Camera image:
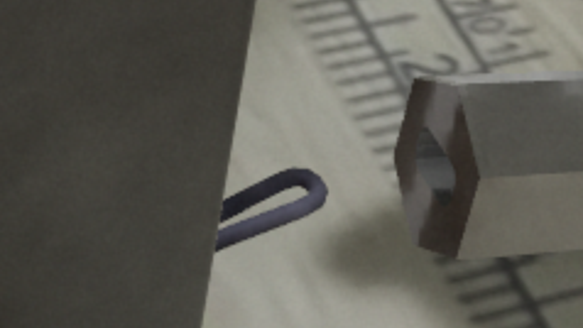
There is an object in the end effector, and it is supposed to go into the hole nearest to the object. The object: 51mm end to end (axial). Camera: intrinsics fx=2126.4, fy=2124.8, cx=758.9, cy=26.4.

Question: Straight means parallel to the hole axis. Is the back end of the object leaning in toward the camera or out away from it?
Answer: toward
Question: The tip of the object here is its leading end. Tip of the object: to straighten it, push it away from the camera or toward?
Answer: Toward
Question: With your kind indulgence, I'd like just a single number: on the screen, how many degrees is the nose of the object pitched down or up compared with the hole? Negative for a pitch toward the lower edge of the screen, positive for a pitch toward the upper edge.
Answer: +18°
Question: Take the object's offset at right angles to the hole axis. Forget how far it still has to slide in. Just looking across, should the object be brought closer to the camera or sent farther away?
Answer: closer
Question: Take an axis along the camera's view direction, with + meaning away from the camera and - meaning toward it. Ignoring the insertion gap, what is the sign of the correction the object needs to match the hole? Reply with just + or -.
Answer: -
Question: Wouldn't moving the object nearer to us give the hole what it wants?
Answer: Yes
